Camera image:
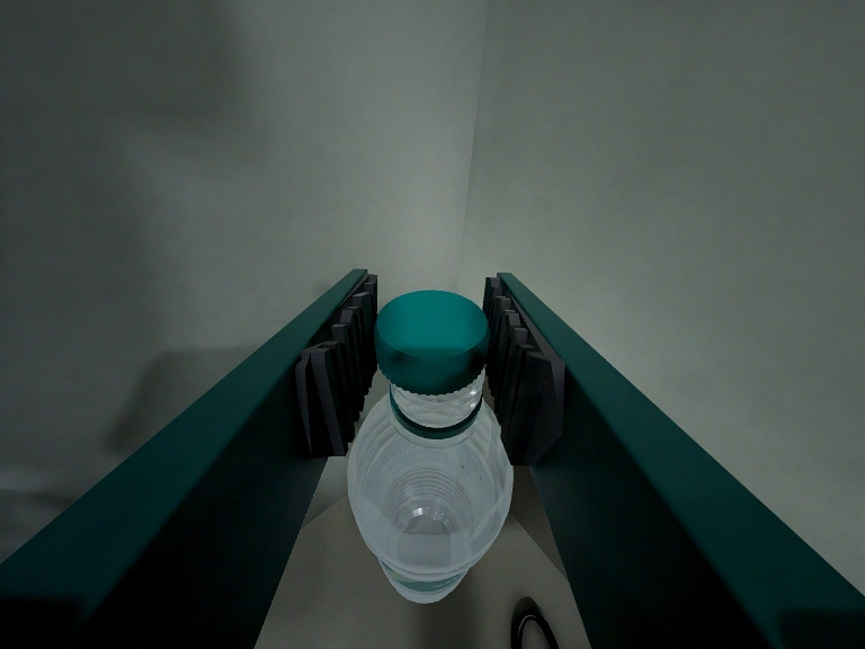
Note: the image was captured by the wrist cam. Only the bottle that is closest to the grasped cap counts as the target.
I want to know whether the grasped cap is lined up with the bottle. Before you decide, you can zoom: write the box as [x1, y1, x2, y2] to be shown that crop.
[350, 230, 570, 450]
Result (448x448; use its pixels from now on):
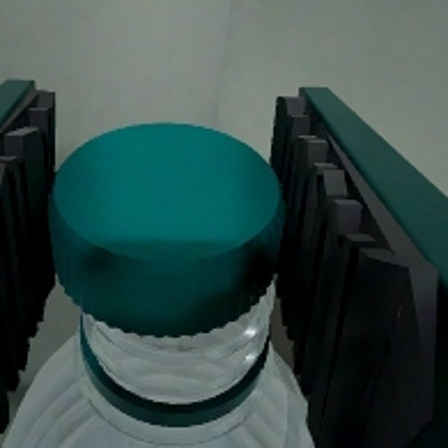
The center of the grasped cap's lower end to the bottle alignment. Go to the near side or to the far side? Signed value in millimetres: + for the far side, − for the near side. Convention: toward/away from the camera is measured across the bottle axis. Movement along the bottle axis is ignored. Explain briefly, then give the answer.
Leading end at x=165, y=246, bottle at x=178, y=275
Gap along the axis ≈ 2.9 mm
Pushed straight on, it lands at x=164, y=260
Its miss has a component of 14.4 px to the far side
Scale that way ≈ 5.2 px/mm
Offset = 14.4 / 5.2 = 2.8 mm
Answer: -2.8
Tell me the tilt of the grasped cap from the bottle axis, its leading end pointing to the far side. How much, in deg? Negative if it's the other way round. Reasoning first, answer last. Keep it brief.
If it were straight, the grasped cap would be seen about 43° from end-on
It's seen about 46° from end-on
Its back end leans 46 - 43 = 3° to the far side, so its leading end points to the near side
Answer: -3
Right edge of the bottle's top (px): x=276, y=281
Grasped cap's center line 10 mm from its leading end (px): x=166, y=192
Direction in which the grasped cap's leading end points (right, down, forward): [-0.02, 0.78, 0.62]
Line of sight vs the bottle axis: 40°
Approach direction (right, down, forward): [-0.03, 0.75, 0.66]
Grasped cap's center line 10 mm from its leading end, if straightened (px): x=167, y=195
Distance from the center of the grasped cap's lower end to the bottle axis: 3.5 mm
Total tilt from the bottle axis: 3°
